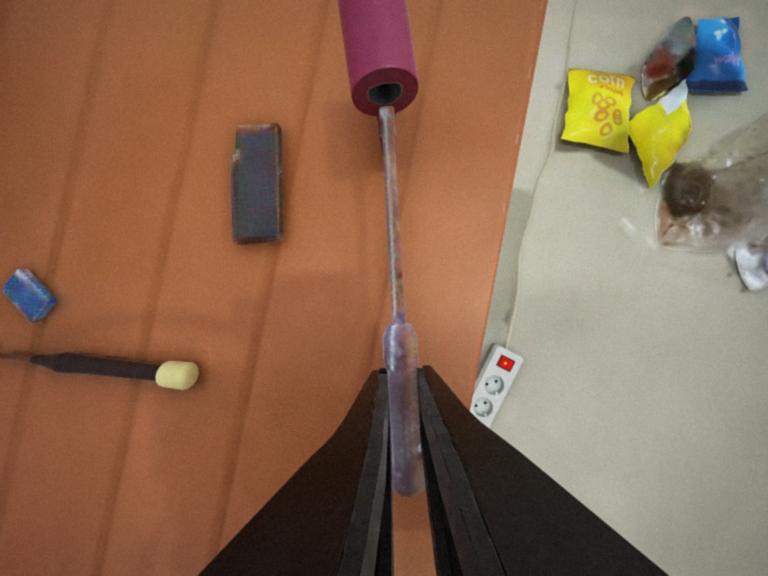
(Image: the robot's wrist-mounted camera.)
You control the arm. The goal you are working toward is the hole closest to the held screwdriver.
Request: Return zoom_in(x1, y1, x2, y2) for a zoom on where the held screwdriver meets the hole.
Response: zoom_in(300, 60, 430, 190)
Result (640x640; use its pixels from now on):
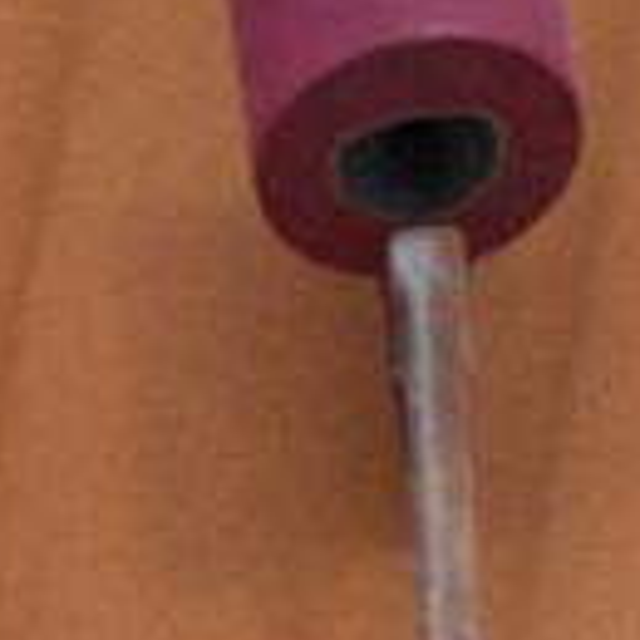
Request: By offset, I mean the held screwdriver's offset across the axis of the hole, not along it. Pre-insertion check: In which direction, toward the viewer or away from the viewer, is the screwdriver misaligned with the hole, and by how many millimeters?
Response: Away from the viewer, 5.3 mm
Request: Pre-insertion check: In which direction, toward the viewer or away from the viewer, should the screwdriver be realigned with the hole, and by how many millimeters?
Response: Toward the viewer, 5.3 mm
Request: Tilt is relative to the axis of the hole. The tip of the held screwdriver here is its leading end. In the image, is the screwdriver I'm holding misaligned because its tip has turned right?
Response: Yes
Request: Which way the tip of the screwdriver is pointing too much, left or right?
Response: It points too much to the right.
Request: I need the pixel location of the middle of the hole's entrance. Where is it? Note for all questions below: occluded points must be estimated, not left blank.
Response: [419, 170]
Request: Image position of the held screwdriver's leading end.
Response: [425, 235]
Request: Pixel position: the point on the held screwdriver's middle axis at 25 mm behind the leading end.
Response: [446, 597]
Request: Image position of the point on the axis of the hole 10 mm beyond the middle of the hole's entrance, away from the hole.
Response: [441, 321]
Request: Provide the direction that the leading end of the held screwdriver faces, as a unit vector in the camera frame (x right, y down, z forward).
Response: [-0.06, -1.00, 0.02]
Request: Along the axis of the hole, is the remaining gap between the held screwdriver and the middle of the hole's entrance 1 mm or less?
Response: Yes
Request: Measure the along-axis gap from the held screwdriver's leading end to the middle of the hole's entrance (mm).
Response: 0.7 mm
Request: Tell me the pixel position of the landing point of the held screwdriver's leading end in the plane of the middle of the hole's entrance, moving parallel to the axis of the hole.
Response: [424, 225]
